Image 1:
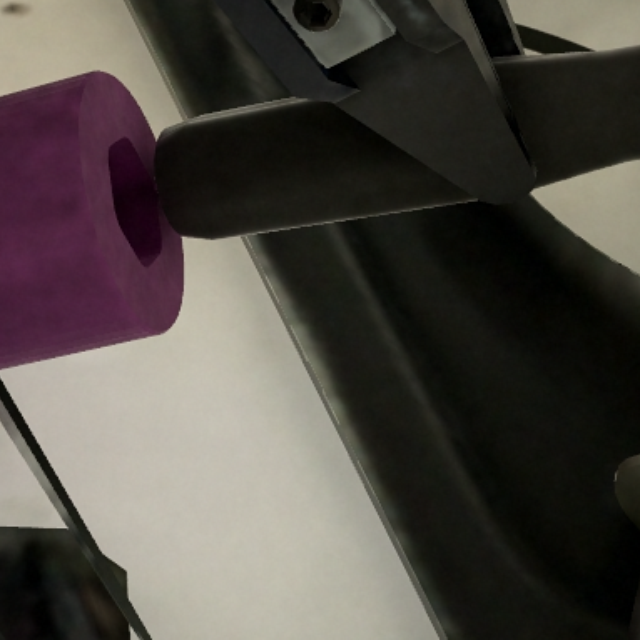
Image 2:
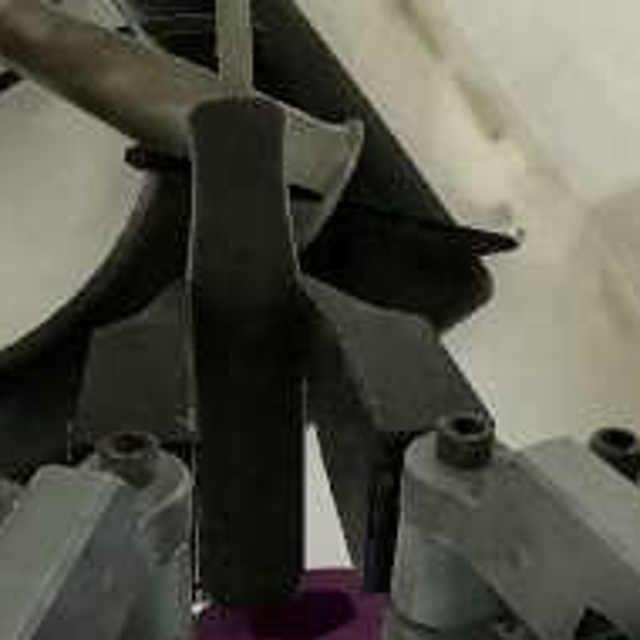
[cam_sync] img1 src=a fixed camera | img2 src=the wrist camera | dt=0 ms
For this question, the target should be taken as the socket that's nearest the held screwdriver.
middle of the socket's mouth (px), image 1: [135, 201]
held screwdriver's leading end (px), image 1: [169, 183]
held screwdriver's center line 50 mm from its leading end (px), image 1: [508, 125]
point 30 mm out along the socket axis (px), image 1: [341, 150]
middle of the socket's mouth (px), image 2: [301, 614]
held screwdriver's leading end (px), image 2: [250, 598]
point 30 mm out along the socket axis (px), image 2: [273, 442]
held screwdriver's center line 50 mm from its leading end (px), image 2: [243, 299]
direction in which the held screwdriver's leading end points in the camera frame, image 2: [0.03, 1.00, 0.06]
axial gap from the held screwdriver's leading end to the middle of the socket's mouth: 0.29 cm
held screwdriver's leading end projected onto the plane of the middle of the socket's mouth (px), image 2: [252, 613]
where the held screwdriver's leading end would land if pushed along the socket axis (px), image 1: [151, 188]

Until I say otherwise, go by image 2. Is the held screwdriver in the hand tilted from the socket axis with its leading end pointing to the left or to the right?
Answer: left

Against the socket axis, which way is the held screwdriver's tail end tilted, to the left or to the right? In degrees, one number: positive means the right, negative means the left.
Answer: 8

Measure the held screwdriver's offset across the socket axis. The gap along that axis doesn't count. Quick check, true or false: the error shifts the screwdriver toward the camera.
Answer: False

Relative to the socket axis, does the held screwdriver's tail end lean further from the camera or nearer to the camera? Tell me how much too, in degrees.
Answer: nearer, 1°

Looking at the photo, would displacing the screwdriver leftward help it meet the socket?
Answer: No

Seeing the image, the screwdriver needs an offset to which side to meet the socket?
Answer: The right

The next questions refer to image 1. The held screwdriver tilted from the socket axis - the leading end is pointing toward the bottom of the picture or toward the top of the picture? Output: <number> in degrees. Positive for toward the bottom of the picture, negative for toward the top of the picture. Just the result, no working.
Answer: -4
